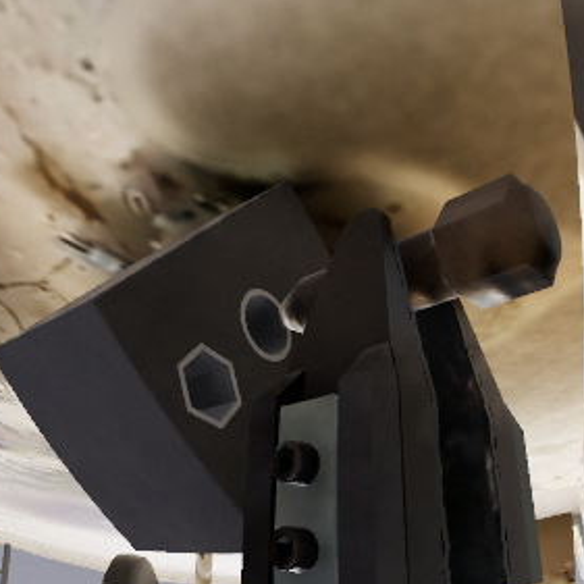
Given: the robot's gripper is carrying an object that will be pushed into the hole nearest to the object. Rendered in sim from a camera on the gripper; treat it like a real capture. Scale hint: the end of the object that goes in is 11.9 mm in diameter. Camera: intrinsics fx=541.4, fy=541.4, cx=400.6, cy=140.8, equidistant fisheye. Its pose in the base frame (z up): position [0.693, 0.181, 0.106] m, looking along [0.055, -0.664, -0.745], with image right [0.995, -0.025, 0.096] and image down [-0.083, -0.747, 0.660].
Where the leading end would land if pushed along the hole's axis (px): (249, 330)

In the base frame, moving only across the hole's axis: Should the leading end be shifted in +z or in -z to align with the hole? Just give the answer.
-z
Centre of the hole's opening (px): (267, 324)

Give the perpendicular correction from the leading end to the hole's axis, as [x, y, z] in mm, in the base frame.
[2.5, -4.5, -3.7]
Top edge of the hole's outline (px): (255, 294)

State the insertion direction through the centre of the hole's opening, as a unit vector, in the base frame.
[-0.87, -0.49, 0.00]

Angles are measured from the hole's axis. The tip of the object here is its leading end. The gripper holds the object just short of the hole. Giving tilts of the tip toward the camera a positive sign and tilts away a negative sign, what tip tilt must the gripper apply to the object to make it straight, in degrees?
+10°

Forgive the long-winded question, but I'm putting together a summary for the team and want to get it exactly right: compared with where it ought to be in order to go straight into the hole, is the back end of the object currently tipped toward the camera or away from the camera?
Toward
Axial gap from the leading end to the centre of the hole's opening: 10.5 mm
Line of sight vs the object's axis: 45°

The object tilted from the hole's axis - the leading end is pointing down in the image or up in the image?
Up

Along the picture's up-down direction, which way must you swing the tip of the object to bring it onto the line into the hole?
Downward
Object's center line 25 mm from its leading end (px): (388, 282)

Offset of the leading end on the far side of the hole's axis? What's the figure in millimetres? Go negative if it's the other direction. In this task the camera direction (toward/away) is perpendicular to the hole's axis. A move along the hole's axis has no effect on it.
-6.4

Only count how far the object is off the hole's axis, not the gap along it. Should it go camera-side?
No.
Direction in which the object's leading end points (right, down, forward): [-0.80, 0.41, 0.45]
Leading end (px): (288, 315)
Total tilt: 11°
